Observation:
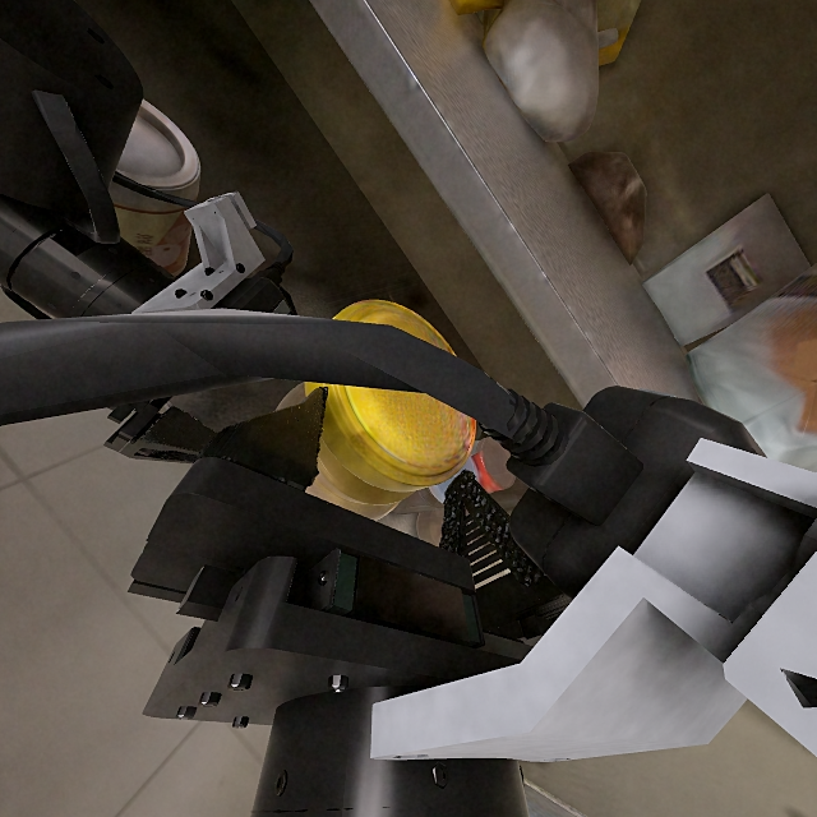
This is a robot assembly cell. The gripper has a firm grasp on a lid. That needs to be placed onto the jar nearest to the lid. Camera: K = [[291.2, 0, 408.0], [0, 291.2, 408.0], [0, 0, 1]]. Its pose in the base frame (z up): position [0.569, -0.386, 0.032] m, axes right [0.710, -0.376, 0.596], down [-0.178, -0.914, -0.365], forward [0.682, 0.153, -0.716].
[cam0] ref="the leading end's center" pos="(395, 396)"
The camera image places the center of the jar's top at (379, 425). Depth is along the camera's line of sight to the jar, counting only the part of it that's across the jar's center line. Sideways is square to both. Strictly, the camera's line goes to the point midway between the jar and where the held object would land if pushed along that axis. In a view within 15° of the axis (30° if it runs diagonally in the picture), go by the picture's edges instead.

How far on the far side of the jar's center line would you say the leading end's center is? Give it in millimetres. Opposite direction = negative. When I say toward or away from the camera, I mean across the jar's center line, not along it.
-3.9
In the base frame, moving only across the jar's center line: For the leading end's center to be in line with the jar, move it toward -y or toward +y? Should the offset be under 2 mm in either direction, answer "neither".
-y
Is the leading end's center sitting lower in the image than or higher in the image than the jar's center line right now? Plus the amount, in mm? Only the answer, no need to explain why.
10.6 mm higher
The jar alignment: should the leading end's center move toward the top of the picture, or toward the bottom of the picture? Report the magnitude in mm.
10.6 mm down
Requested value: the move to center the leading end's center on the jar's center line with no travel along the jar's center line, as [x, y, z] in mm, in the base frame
[6.6, -9.2, 0.0]
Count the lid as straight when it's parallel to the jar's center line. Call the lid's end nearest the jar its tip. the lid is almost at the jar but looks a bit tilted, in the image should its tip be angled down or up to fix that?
its tip should be angled down.
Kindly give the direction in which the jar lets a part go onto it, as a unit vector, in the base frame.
[0.00, 0.00, -1.00]
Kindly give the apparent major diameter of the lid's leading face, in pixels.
189
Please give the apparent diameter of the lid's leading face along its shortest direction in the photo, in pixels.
139
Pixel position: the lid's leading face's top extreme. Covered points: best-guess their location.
(346, 315)
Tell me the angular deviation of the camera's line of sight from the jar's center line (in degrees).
38
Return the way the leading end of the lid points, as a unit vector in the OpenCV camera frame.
[-0.63, 0.32, 0.70]
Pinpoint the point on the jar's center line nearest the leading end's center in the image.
(407, 408)
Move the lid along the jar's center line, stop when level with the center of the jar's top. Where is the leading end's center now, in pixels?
(368, 415)
